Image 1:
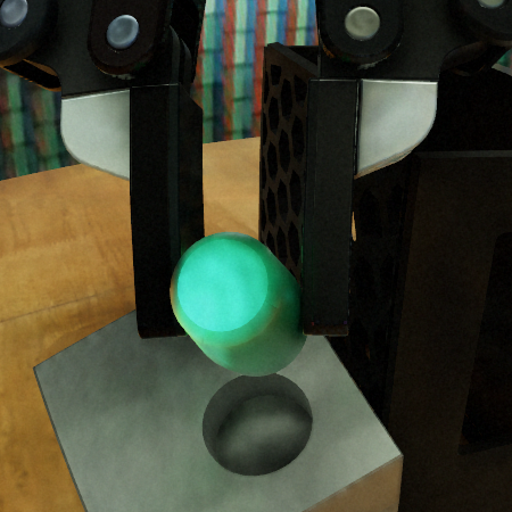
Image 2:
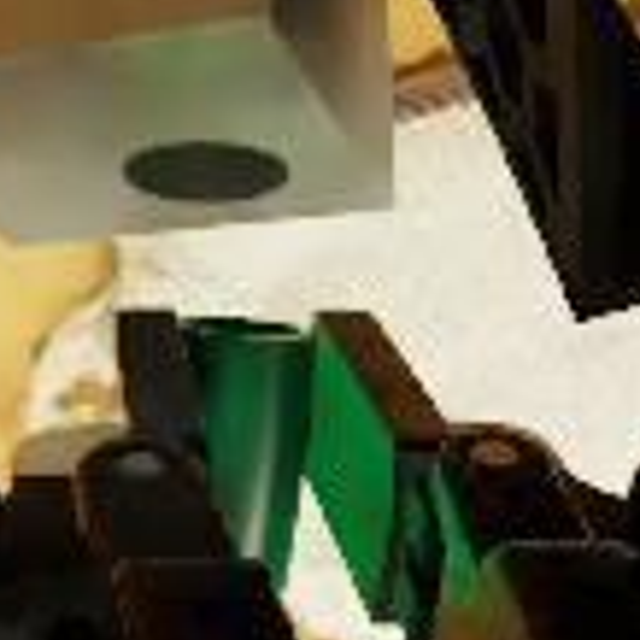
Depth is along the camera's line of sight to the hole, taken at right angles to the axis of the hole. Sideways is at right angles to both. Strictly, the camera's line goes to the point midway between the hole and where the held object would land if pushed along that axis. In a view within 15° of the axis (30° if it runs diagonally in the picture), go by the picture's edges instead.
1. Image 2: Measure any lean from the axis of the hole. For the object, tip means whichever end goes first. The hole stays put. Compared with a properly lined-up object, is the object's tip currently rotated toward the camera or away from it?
The tip is rotated 23° toward the camera.
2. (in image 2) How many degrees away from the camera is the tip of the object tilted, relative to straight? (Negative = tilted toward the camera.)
-23°
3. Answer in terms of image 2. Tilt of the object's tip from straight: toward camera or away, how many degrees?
Toward, 23°
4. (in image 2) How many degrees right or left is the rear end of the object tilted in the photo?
4° left.
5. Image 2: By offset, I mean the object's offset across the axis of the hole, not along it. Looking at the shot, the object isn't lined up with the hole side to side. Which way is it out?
Right
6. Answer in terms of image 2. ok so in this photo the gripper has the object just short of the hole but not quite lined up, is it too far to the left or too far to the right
too far to the right
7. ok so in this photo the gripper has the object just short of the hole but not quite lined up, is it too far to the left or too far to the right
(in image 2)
too far to the right
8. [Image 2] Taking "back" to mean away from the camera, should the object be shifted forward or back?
back
